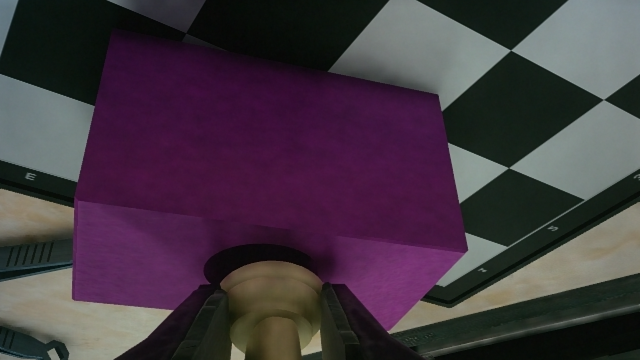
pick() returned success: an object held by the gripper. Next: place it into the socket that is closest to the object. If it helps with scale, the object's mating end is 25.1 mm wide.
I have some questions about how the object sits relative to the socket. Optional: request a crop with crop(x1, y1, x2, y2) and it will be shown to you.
crop(130, 110, 380, 360)
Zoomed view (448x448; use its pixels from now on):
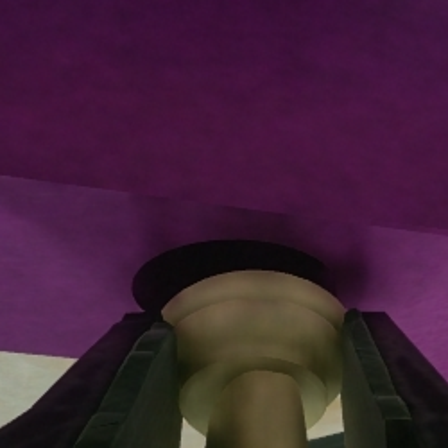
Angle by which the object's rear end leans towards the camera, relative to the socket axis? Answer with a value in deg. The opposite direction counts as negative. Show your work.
Leading end at (253, 332)
10 mm back along its center line: (253, 398)
If it were straight, that would be at (253, 407)
The difference has a component of 7.0 px nearer to the camera
At about 3.26 px/mm, that's 7.0 / 3.26 = 2.1 mm
Its rear end leans asin(2.1 / 10) = 12° that way, so its leading end points further from the camera
Final answer: 12
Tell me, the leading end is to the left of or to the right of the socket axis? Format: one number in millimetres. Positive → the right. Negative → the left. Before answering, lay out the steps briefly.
Leading end at (253, 332), socket at (235, 291)
Gap along the axis ≈ 5.0 mm
Pushed straight in, it lands at (254, 297)
Its miss has a component of 18.8 px to the right
Scale that way ≈ 7.75 px/mm
Offset = 18.8 / 7.75 = 2.4 mm
Final answer: 2.4
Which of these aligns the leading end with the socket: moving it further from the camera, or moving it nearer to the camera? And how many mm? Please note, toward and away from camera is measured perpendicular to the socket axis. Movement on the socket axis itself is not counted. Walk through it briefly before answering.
Leading end at (253, 332), socket at (235, 291)
Gap along the axis ≈ 5.0 mm
Pushed straight in, it lands at (254, 297)
Its miss has a component of 5.9 px further from the camera
Scale that way ≈ 3.64 px/mm
Offset = 5.9 / 3.64 = 1.6 mm
Final answer: nearer, 1.6 mm
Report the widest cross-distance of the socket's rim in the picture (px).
206 px
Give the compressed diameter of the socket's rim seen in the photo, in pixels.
97 px
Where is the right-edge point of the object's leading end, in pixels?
(351, 332)
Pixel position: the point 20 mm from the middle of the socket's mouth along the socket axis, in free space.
(232, 441)
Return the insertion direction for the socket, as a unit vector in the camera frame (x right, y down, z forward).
[-0.03, -0.81, 0.59]
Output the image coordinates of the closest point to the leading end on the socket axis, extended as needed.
(234, 326)
